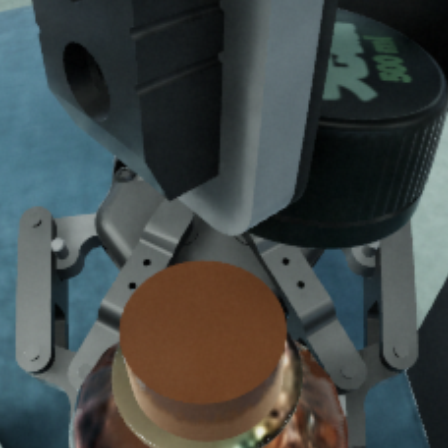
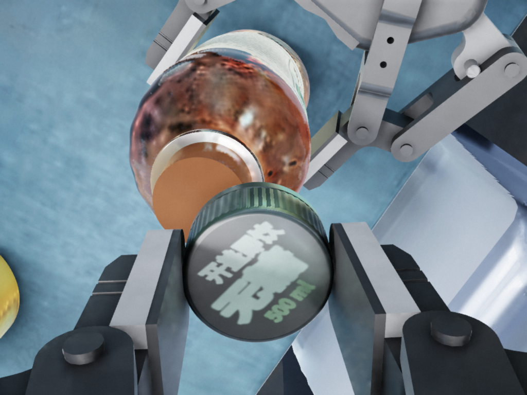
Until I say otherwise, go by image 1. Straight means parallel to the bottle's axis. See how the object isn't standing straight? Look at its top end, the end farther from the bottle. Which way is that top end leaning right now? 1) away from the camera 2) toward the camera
1
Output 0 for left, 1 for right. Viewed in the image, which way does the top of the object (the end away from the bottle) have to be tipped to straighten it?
0
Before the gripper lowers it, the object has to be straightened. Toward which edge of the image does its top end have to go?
Left
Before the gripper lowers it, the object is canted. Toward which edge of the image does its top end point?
Right
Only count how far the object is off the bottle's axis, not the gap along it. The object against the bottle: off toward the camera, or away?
away
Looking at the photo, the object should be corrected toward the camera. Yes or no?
Yes
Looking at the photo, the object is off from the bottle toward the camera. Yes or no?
No
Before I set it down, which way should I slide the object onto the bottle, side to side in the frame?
Left
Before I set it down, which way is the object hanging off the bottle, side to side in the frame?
Right
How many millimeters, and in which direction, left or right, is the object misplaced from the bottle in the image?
12 mm, right
